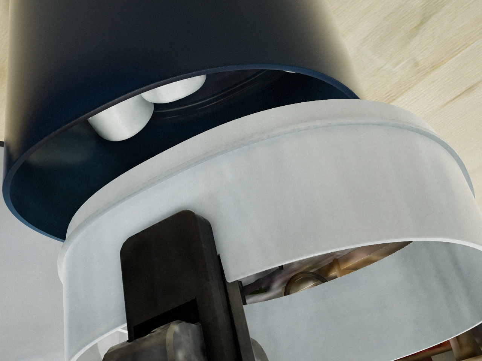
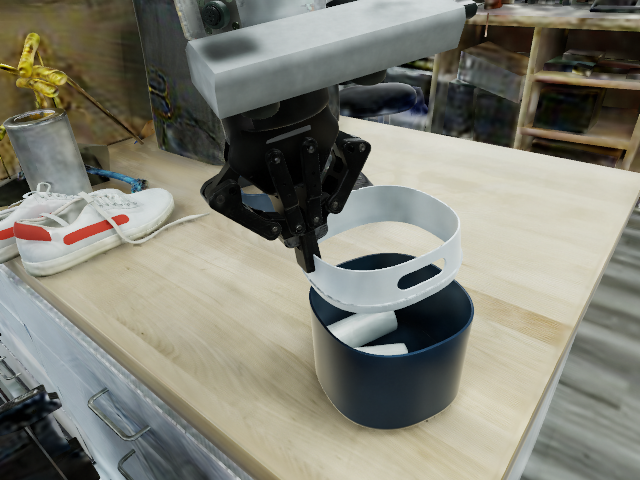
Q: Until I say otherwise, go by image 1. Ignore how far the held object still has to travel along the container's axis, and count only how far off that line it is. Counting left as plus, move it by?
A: 20 mm
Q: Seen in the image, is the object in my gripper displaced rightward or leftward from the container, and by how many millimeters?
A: Rightward, 20 mm
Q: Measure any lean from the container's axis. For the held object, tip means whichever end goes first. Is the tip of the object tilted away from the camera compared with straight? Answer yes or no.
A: yes
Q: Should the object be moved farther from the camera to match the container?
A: Yes
